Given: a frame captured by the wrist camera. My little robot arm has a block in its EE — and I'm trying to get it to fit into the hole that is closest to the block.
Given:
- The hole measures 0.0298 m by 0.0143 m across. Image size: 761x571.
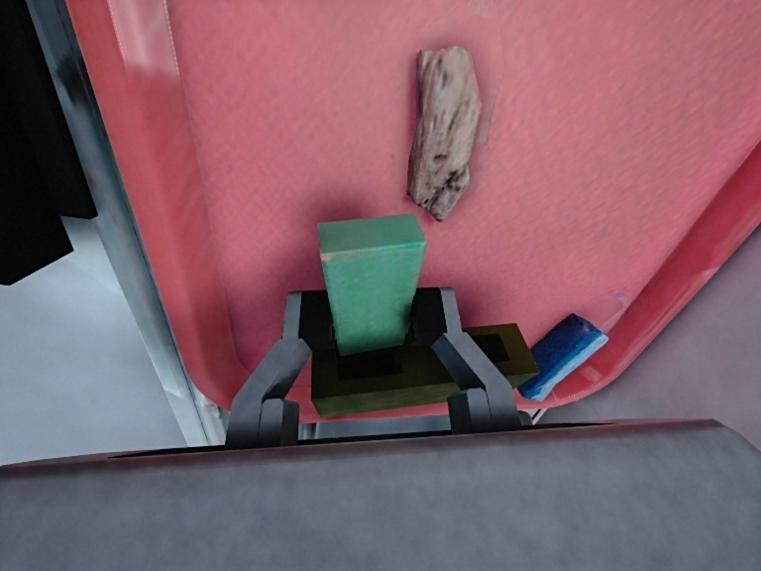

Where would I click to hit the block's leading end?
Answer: (369,337)
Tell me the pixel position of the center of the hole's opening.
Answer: (368,361)
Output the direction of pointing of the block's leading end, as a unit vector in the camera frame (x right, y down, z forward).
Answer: [-0.04, 0.62, 0.78]
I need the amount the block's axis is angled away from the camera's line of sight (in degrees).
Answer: 27°
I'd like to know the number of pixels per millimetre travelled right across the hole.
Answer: 2.2
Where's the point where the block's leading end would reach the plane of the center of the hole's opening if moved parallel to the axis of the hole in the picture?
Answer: (369,343)
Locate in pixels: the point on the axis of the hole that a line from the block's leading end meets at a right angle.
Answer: (369,355)
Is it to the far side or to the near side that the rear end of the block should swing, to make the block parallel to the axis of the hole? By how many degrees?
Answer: near side, 1°
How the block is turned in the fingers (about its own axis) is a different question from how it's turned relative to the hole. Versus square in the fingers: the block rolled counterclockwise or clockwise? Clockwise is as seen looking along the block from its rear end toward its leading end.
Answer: counterclockwise
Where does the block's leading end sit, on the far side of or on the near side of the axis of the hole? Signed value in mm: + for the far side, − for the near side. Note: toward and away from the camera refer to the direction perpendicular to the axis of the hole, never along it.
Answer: +8.4
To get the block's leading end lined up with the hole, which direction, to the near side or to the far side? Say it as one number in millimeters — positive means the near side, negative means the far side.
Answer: +8.4
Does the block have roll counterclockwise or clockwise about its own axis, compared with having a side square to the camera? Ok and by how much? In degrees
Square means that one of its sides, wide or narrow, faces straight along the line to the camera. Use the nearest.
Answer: counterclockwise, 11°
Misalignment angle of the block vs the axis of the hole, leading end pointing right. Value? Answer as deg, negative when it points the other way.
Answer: +1
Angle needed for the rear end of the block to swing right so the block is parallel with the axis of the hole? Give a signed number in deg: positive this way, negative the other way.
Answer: +1
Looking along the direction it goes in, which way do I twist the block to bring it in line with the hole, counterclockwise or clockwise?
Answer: Twist it 4° clockwise.
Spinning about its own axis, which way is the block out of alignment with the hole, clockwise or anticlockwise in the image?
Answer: It's out anticlockwise.
